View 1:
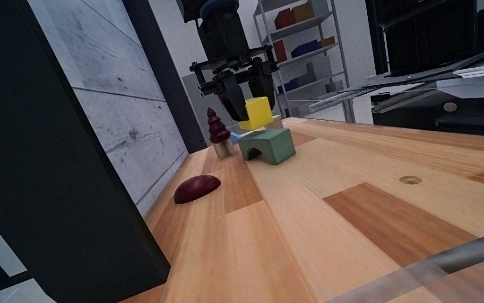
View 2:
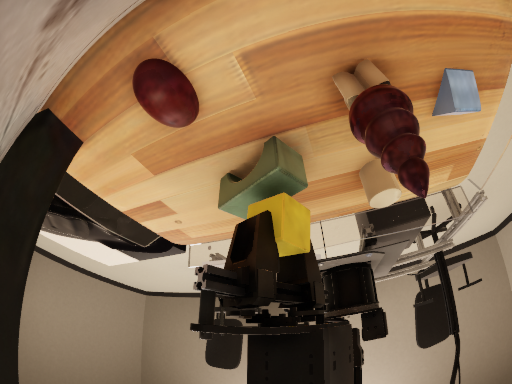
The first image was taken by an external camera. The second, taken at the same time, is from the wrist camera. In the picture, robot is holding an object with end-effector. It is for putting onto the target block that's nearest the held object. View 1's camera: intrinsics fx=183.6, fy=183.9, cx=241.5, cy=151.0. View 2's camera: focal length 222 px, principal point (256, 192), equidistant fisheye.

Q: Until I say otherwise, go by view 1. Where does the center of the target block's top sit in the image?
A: (260, 133)
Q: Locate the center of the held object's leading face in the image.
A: (256, 125)
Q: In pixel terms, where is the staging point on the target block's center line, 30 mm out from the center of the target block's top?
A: (251, 107)
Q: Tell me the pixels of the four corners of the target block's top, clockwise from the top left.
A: (236, 139), (254, 130), (289, 127), (268, 138)
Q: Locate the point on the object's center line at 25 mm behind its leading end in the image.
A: (250, 104)
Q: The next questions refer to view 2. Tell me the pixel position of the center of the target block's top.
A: (260, 199)
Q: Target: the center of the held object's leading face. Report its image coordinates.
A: (279, 207)
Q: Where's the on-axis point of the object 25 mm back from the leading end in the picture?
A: (277, 244)
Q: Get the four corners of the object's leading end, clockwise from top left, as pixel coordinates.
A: (247, 204), (284, 191), (310, 210), (276, 219)
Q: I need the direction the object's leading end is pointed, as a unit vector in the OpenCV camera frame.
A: [0.09, -0.86, 0.50]
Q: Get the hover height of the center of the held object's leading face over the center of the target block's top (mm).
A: 8.8 mm
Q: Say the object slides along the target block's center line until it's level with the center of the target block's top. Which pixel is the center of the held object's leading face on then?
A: (278, 195)
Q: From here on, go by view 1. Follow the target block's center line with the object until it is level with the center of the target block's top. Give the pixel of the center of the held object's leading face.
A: (258, 132)
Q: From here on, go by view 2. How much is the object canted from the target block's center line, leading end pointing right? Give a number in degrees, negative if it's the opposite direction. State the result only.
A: 7
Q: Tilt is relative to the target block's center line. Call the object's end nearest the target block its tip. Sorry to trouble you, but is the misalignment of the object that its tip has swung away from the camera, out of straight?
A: No
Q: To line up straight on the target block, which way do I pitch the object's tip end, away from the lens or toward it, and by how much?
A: Away from the lens, 4°
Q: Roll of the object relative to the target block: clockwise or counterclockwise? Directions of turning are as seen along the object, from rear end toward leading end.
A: clockwise
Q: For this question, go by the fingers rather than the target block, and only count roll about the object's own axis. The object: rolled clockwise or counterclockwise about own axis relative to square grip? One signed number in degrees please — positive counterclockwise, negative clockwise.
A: -2
